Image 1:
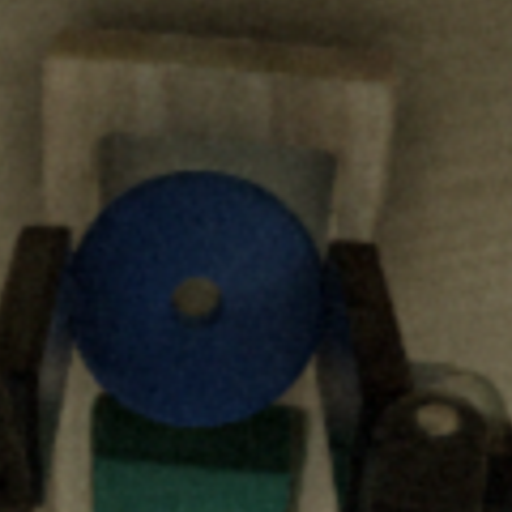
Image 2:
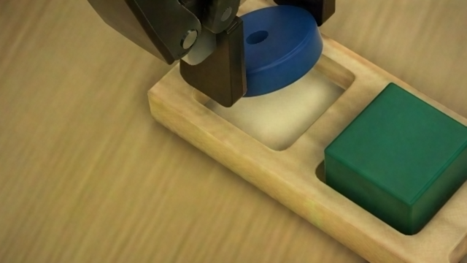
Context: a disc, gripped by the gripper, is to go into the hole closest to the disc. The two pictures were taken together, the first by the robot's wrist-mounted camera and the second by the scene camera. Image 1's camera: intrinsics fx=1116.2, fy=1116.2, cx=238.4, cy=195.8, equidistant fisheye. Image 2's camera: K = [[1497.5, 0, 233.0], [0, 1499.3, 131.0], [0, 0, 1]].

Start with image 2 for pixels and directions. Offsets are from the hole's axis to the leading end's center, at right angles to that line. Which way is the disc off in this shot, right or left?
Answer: It's off to the left.
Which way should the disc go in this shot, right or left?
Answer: It should go right.
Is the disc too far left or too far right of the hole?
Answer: left
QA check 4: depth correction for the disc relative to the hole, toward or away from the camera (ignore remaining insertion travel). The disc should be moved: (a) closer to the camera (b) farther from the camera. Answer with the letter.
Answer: b
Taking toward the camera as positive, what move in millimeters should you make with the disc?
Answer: -1 mm
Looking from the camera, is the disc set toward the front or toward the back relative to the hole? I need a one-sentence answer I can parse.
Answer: It is set toward the front.
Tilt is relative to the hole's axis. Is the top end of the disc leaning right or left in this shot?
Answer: Left.
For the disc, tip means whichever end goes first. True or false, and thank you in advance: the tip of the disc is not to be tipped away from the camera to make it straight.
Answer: False
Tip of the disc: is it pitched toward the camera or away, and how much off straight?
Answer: Toward, 20°
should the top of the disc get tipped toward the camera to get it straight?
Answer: yes
